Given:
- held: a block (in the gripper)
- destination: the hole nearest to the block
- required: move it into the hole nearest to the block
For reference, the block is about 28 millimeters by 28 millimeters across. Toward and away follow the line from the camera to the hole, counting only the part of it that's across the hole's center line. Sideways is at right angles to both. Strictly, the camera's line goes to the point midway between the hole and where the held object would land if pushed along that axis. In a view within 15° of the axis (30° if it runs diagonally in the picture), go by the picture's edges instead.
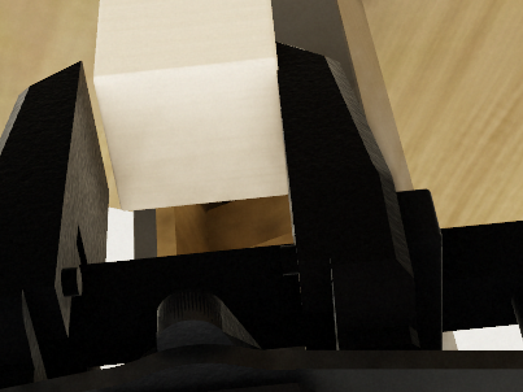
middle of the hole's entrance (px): (252, 182)
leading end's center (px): (204, 149)
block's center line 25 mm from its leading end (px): (186, 31)
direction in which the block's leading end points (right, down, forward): [0.09, 0.79, 0.61]
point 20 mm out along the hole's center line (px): (209, 106)
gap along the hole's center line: 1.83 cm
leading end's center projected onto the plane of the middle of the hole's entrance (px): (245, 218)
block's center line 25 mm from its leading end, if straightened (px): (140, 43)
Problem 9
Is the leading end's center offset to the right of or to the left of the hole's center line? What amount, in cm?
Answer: left, 0.45 cm
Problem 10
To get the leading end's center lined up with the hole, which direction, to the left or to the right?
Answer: right
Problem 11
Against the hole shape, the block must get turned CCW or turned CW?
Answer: CCW
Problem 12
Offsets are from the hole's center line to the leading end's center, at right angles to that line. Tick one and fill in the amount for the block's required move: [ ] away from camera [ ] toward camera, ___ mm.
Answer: Away from camera, 7.7 mm
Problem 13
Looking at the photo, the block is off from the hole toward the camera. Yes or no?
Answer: Yes
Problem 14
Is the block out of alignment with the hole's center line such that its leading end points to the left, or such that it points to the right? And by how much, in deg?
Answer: left, 17°
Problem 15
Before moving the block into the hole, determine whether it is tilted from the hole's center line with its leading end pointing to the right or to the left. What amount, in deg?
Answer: left, 17°
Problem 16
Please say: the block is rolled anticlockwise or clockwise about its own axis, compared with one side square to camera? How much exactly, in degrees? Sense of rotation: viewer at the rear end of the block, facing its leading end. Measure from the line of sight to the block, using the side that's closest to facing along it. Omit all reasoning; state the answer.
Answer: clockwise, 4°
